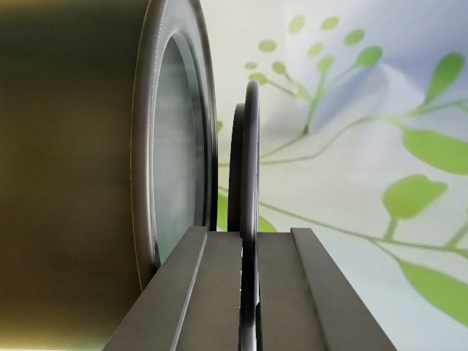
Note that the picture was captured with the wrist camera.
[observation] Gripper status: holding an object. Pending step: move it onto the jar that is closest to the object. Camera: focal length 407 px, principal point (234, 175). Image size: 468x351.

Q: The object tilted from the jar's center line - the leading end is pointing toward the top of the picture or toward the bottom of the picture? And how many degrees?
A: up, 1°
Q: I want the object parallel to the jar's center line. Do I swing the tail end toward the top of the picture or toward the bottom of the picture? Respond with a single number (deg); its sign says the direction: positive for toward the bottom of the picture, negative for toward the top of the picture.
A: -1
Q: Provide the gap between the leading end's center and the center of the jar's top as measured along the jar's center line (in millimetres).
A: 11 mm
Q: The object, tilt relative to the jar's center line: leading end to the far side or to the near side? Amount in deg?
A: 0°
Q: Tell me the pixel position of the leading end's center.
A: (237, 220)
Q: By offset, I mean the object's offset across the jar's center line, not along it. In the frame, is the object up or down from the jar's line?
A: It's down from the line in the frame.
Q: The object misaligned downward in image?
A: Yes
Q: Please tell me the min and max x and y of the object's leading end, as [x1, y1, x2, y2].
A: [226, 102, 243, 343]
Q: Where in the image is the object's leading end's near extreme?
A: (227, 230)
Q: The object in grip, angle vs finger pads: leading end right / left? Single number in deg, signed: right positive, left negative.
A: -88
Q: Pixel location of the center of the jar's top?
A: (198, 167)
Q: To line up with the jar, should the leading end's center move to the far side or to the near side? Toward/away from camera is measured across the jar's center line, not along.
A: near side
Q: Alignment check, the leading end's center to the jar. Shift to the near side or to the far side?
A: near side
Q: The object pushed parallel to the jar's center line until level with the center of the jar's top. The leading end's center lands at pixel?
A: (203, 219)
